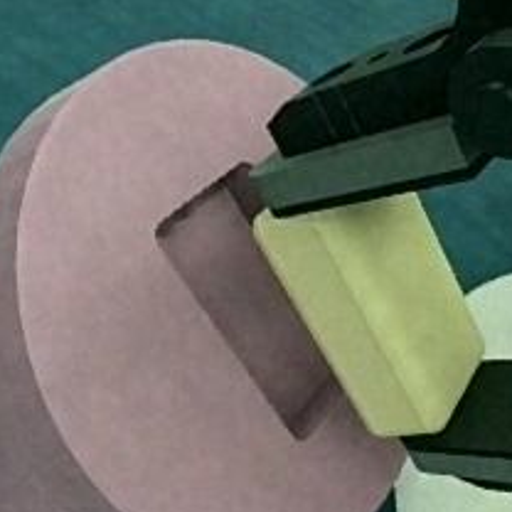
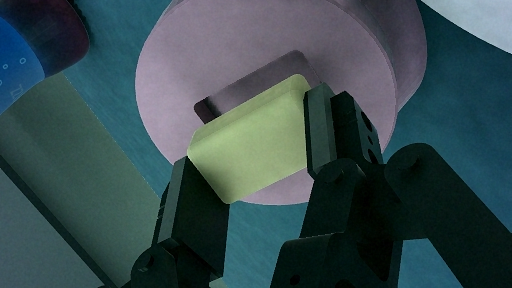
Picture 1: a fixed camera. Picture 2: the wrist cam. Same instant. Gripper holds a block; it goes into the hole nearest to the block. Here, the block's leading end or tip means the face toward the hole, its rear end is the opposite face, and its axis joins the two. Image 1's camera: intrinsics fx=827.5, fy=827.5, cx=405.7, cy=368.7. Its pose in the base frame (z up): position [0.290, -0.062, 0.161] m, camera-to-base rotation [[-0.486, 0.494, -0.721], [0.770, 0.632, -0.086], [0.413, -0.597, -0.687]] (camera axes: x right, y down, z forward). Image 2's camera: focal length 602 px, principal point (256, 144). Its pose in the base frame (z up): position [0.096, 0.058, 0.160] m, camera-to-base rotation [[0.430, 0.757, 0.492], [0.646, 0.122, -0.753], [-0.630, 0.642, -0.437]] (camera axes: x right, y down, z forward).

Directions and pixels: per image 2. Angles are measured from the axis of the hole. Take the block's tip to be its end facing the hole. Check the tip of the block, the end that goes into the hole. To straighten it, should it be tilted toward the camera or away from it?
Toward the camera
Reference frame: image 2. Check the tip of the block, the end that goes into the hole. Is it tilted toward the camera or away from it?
Away from it
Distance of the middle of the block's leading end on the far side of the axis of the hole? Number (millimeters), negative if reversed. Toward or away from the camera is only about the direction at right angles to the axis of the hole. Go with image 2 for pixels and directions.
-2
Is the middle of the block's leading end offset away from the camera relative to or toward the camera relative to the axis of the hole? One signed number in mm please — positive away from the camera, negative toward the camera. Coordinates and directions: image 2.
-2
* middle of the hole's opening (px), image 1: (274, 303)
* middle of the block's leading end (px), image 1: (343, 301)
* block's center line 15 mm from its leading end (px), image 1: (418, 286)
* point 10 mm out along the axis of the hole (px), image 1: (315, 293)
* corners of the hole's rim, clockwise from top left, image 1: (149, 232), (246, 152), (371, 357), (302, 451)
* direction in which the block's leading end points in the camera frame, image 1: [-0.83, 0.11, 0.54]
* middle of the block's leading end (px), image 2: (264, 129)
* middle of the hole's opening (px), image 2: (263, 107)
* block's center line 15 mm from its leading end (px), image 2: (259, 153)
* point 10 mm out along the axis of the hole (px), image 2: (259, 124)
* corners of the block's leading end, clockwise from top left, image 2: (191, 130), (300, 69), (340, 127), (233, 181)
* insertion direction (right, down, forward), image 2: [0.13, -0.59, 0.80]
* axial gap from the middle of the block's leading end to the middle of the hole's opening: 15 mm
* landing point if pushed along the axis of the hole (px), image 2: (269, 104)
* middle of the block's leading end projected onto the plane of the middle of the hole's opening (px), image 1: (282, 315)
